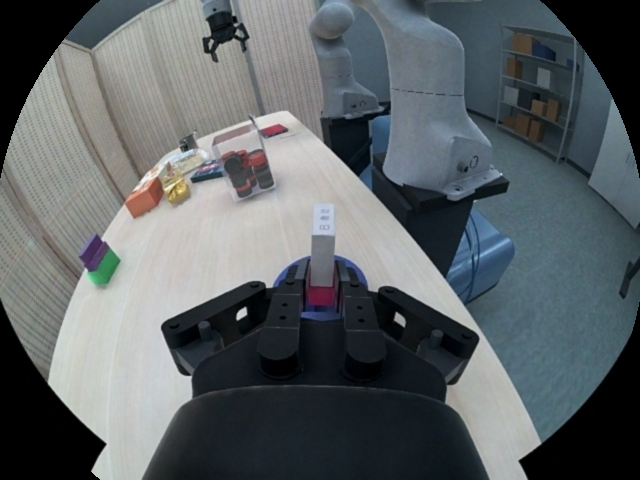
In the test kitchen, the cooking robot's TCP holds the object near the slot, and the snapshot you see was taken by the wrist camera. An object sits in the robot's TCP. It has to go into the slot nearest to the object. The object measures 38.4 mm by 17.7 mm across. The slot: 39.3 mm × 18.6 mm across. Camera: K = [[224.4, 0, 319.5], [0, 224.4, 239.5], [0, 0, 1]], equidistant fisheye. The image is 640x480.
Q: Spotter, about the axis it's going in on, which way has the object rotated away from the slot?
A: Counterclockwise
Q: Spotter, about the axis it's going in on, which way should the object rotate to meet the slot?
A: Clockwise
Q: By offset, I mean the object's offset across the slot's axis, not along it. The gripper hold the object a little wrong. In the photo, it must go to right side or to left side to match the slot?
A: Left side
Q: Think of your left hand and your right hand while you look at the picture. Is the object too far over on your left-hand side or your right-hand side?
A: It's too far over on the right-hand side.
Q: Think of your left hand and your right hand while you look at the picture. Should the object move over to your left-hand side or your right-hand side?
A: It should move over to the left-hand side.
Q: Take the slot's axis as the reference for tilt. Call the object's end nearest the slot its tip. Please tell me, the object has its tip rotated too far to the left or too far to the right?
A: Too far to the left.
